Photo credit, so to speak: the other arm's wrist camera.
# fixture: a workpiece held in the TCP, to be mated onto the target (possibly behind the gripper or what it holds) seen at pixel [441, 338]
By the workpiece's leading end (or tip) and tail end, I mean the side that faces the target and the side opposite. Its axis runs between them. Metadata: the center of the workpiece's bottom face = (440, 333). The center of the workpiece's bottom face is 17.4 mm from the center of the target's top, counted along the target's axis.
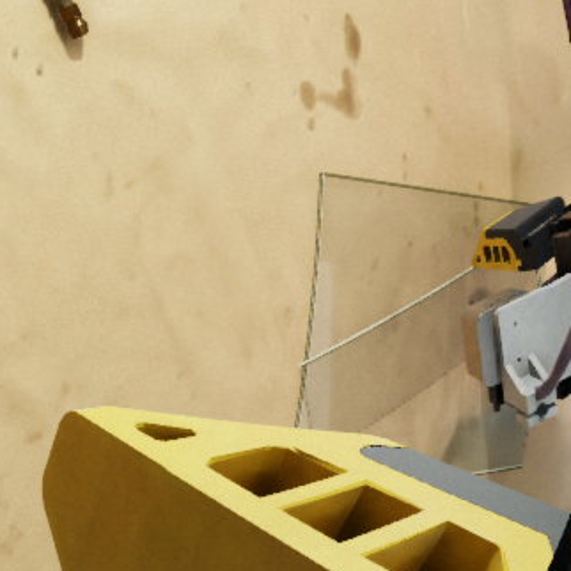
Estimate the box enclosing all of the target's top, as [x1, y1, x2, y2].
[281, 171, 547, 499]
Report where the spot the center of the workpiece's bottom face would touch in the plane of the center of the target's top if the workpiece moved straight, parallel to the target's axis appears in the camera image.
(421, 332)
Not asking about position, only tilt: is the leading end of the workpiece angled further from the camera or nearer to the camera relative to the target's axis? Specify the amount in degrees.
nearer, 2.2°
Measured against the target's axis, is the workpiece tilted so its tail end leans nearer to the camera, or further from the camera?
further
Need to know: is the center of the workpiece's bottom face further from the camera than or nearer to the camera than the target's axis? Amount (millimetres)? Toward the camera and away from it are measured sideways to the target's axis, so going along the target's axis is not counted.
nearer, 22.8 mm
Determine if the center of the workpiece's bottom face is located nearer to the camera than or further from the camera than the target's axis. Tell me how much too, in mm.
nearer, 22.8 mm
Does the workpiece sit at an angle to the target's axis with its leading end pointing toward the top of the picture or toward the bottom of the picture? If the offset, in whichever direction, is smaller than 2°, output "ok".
down
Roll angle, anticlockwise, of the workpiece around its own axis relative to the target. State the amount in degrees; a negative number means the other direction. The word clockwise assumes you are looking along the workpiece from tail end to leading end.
19.9
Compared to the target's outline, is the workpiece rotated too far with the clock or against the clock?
against
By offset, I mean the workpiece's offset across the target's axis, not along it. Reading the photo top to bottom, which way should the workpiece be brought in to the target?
Toward the bottom
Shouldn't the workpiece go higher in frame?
No
